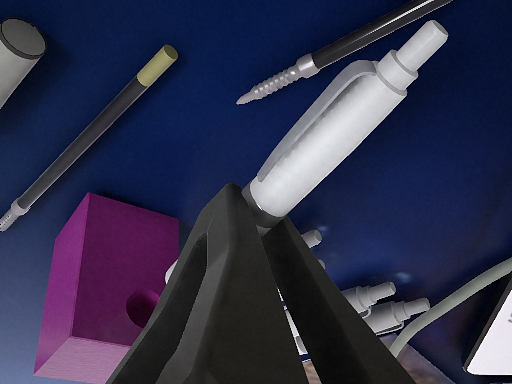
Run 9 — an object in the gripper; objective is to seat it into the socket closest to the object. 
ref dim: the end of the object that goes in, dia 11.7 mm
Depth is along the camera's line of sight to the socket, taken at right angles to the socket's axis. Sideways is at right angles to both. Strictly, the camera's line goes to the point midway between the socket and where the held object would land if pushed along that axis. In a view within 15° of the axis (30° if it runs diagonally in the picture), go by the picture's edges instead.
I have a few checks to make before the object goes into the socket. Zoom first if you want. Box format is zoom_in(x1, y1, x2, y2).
zoom_in(90, 230, 210, 350)
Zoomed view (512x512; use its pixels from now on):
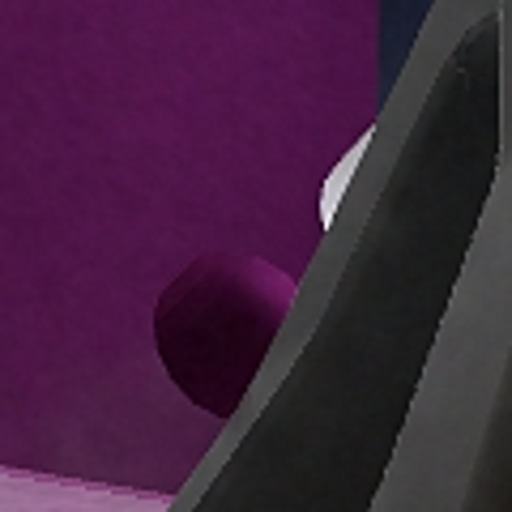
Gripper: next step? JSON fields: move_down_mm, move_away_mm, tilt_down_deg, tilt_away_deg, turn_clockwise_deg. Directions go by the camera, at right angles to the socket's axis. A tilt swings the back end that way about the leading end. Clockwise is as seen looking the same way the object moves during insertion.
{"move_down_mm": -1.7, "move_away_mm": -1.2, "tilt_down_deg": 2, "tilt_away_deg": -5, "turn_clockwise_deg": 0}
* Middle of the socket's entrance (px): (239, 335)
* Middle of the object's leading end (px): (397, 226)
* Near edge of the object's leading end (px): (348, 270)
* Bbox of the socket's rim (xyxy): [153, 251, 323, 422]
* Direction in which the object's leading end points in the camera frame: [-0.57, 0.59, 0.57]
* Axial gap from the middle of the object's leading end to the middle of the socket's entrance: 20 mm
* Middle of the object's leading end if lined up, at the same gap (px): (368, 217)
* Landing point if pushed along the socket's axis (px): (267, 343)
